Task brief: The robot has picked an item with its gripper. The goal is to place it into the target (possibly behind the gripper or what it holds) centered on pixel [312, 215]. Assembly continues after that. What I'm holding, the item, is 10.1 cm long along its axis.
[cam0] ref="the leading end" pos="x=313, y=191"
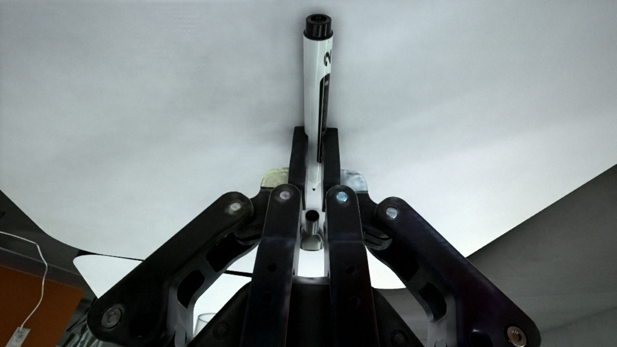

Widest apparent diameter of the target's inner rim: 13 px
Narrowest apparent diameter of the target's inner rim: 11 px
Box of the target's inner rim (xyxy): [306, 210, 318, 221]
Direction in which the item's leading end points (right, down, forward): [0.00, 0.64, 0.77]
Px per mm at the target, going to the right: 1.5
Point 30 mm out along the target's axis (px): x=313, y=189
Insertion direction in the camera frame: [-0.01, 0.65, 0.76]
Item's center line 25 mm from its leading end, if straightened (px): x=315, y=164
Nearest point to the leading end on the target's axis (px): x=313, y=193
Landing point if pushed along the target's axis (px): x=312, y=213
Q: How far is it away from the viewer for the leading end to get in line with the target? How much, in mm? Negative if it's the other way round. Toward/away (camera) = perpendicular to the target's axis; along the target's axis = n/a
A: -2
